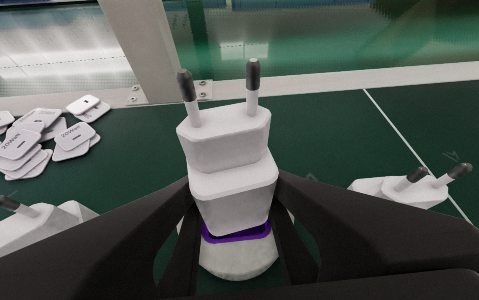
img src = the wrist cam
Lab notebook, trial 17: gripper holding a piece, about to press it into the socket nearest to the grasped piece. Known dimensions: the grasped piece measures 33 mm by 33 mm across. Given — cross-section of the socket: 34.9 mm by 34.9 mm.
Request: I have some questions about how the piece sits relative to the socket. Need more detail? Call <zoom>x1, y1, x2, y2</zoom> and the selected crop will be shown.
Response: <zoom>90, 0, 350, 260</zoom>
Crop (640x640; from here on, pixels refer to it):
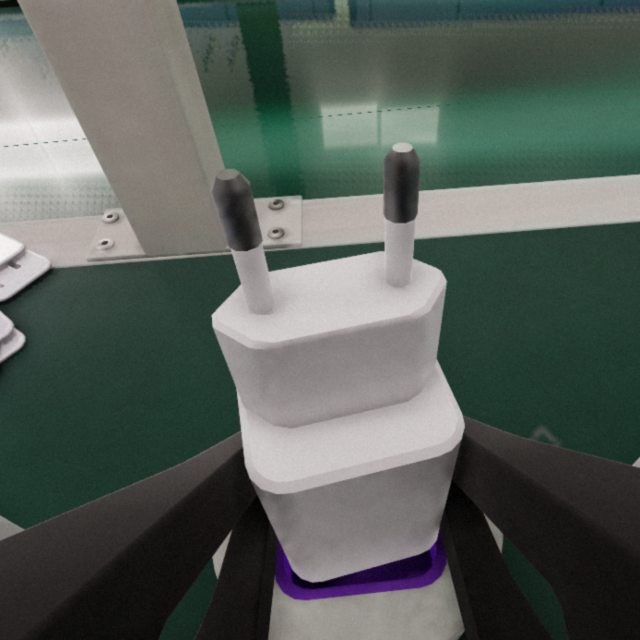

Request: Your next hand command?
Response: Turn the piece 9 degrees clockwise, as seen from its tail end. Then push it straight in.

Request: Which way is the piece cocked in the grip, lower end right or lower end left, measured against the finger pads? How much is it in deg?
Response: 0 degrees

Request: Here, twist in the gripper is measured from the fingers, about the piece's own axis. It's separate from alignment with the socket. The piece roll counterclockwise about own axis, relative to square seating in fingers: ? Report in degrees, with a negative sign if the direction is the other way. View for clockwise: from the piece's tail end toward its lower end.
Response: 10

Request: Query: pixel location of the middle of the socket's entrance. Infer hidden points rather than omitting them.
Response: (356, 507)

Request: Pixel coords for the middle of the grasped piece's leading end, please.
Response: (353, 497)

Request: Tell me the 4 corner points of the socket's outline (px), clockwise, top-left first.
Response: (284, 449), (416, 437), (441, 575), (283, 592)

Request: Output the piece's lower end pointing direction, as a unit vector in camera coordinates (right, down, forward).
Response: [0.02, 0.63, 0.78]

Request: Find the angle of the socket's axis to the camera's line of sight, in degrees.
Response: 22 degrees

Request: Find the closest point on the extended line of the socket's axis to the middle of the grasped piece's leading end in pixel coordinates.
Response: (355, 495)

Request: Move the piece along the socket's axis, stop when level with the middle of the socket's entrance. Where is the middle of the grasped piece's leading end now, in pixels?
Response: (355, 508)

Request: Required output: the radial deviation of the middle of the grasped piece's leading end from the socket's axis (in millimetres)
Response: 0.4 mm
